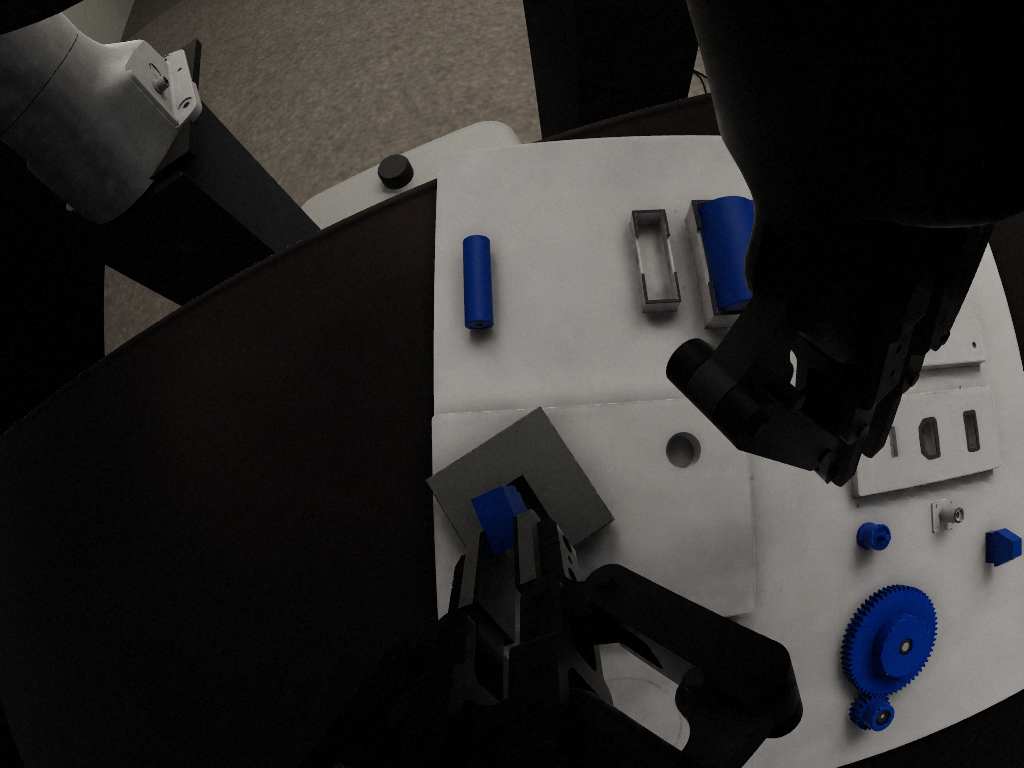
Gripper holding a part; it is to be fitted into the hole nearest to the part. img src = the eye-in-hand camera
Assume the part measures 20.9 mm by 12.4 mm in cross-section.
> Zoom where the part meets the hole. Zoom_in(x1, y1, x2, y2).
zoom_in(440, 430, 590, 580)
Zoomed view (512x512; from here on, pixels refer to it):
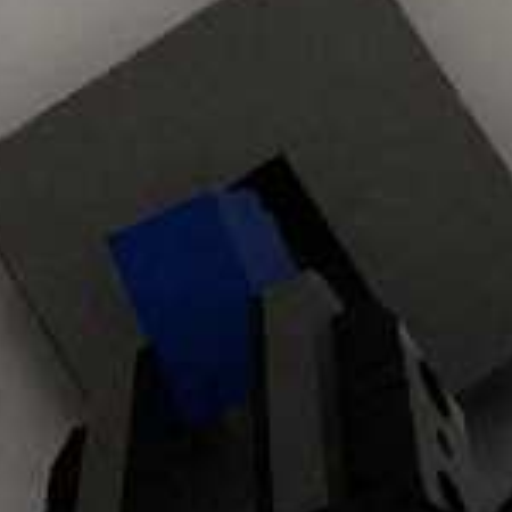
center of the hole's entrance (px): (279, 276)
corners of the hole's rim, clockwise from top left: (166, 225), (281, 152), (393, 326), (276, 399)
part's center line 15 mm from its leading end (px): (229, 302)
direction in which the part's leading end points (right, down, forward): [0.29, 0.19, 0.94]
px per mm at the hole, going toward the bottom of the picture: 8.1
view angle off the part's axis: 16 deg

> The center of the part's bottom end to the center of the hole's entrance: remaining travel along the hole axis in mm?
Can't tell exactly from nearly end-on: probably 3 to 25 mm. A side view would help.
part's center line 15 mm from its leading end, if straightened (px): (251, 299)
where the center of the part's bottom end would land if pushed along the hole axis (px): (281, 288)

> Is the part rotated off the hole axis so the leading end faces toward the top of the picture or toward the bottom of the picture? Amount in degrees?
1 deg up

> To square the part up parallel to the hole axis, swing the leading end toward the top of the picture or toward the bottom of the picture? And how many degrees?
1 deg down

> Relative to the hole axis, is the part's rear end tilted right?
no

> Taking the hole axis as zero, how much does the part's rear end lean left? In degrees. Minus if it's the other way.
9

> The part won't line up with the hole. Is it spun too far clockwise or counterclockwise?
It's spun 9° too far clockwise.

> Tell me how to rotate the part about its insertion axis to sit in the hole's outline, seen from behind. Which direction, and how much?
Counterclockwise, 9 degrees

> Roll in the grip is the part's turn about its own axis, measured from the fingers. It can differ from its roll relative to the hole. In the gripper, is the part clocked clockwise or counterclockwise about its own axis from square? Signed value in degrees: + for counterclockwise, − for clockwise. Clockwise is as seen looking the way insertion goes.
-1

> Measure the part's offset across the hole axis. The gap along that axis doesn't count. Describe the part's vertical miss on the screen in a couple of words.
Too far down

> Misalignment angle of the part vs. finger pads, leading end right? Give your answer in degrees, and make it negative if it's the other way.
0
